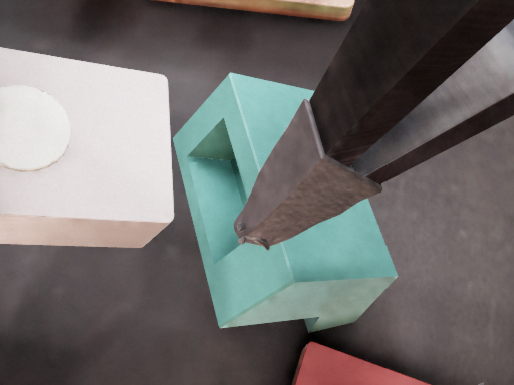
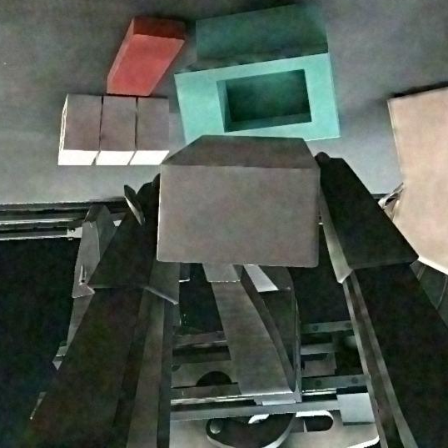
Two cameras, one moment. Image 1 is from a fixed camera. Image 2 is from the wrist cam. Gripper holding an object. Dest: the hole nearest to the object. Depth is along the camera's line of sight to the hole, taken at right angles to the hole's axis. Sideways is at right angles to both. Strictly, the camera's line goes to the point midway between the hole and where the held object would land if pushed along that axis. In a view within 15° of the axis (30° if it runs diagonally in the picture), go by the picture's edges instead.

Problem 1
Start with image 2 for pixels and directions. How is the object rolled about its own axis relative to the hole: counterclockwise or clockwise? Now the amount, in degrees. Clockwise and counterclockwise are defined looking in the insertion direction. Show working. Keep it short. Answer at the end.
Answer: Across its leading end, its midline runs from (201, 164) to (302, 167)
Matched to the hole, that would run from (202, 173) to (301, 159)
So it's rolled about 10° clockwise
=> Clockwise, 10°
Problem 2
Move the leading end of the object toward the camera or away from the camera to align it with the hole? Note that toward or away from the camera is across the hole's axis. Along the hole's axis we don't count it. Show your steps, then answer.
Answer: Image 2: leading end at (251, 166), hole at (263, 101)
Image 1: leading end at (156, 163), hole at (218, 191)
Let g be the gap along the axis, d the offset away from image 2's camera, and s the offset to the right in image 2
s ≈ 6.1 mm
In image 2 it looks 21.6 mm out along the axis: 0.24 g + 0.97 d - 0.06 s = 21.6
In image 1 it looks 14.8 mm out along the axis: 0.82 g - 0.57 d - 0.02 s = 14.8
Solving: g = 29.0 mm, d = 15.5 mm
=> Toward
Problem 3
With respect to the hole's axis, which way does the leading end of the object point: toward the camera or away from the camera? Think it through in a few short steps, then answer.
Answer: Leading end at (251, 166)
50 mm back along its center line: (243, 197)
If it were straight, that would be at (224, 233)
The difference has a component of 38.6 px toward the camera
At about 3.78 px/mm, that's 38.6 / 3.78 = 10.2 mm
Its rear end leans asin(10.2 / 50) = 12° that way, so its leading end points away from the camera
=> Away
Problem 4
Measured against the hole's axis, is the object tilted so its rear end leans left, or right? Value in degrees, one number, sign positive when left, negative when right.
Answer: 0
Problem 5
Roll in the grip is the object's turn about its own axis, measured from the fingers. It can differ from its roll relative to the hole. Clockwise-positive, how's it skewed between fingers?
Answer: +10°
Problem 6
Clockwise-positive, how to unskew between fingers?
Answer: -10°
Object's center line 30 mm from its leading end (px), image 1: (17, 149)
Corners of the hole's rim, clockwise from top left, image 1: (223, 117), (256, 231), (213, 264), (186, 156)
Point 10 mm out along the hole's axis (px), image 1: (188, 189)
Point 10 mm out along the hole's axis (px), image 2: (260, 106)
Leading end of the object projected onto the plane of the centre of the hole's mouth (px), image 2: (261, 141)
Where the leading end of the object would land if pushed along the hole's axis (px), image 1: (254, 172)
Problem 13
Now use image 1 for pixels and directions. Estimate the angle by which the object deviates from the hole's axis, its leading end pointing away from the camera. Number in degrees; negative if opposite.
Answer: -12
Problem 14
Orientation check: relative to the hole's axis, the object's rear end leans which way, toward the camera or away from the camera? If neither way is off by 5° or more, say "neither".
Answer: Away
